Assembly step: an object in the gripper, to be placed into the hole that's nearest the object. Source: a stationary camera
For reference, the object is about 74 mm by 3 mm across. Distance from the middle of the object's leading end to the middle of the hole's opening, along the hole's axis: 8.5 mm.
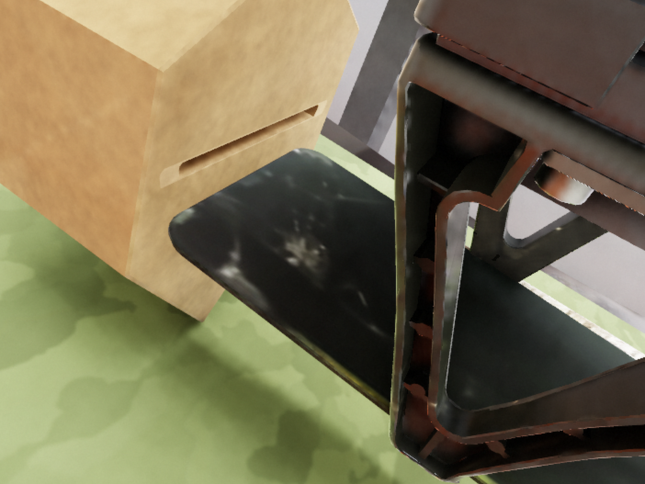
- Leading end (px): (243, 179)
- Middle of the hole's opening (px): (260, 135)
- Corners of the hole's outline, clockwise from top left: (180, 163), (318, 104), (314, 116), (176, 179)
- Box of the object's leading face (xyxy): [163, 147, 299, 222]
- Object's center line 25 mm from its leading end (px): (315, 229)
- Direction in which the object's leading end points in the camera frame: [-0.80, -0.56, 0.22]
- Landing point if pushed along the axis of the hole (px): (220, 164)
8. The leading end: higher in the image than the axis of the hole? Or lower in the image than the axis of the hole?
Lower
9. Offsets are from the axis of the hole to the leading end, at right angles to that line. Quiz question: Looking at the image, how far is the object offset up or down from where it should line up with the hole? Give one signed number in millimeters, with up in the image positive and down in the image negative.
-13.7 mm
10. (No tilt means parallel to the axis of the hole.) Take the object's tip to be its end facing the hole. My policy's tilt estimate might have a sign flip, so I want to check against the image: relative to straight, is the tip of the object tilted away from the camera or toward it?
The tip is tilted toward the camera.
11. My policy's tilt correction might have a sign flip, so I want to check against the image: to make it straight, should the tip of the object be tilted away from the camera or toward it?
The tip should be tilted away from the camera.
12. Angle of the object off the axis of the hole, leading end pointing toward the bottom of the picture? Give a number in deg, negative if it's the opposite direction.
-3
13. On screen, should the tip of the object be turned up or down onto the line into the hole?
down
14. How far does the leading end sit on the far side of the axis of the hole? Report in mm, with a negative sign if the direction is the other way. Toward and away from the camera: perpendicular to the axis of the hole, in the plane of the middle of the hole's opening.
-14.0
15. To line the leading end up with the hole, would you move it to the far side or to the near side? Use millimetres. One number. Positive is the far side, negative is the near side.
14.0
